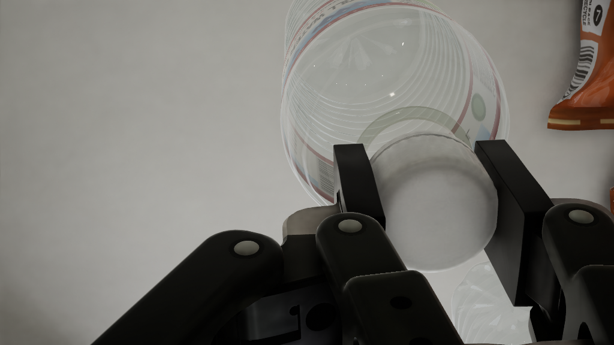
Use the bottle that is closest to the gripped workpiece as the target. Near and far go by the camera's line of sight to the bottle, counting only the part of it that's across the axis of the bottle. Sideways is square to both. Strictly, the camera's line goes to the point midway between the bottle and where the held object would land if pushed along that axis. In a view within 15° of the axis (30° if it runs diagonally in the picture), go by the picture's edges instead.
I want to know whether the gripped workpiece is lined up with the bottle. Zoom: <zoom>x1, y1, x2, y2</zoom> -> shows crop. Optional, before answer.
<zoom>280, 70, 520, 310</zoom>
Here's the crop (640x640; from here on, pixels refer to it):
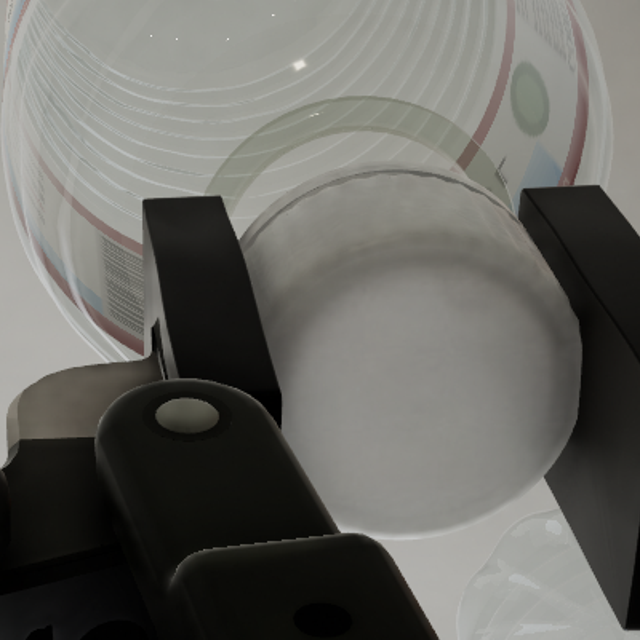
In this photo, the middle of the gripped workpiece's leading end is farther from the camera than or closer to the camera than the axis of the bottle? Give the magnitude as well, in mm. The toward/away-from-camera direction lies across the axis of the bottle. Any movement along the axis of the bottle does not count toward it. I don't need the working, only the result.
Farther, 1.9 mm
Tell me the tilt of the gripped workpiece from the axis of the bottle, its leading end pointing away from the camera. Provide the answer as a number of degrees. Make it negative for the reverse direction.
-1
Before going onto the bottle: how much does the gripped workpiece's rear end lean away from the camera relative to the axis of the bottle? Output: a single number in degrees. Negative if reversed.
1
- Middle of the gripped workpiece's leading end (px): (379, 316)
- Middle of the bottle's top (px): (355, 258)
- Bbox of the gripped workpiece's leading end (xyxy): [214, 161, 545, 462]
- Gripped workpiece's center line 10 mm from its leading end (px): (400, 366)
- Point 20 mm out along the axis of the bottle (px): (394, 348)
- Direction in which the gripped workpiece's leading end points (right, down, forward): [-0.03, -0.38, 0.92]
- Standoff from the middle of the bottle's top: 9.3 mm
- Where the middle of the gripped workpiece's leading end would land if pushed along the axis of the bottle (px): (361, 276)
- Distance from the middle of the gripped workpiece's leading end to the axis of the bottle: 1.9 mm
